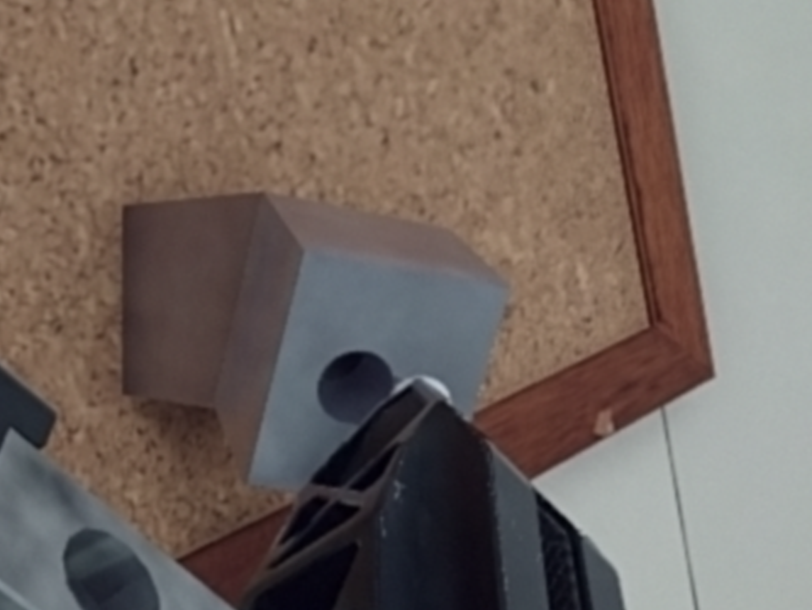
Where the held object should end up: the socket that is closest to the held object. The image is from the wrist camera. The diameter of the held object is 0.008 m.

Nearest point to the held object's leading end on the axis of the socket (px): [355, 387]

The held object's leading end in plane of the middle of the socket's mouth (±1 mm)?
Yes

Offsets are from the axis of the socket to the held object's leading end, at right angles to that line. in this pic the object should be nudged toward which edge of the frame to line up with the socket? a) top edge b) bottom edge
b

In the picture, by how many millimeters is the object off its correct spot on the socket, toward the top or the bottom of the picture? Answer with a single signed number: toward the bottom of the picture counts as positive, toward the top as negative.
-1.0 mm
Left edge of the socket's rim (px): [316, 392]
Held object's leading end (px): [394, 375]
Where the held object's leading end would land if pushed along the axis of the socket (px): [394, 375]
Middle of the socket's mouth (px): [355, 387]
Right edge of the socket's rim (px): [394, 382]
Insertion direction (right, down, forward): [-0.29, -0.38, 0.88]
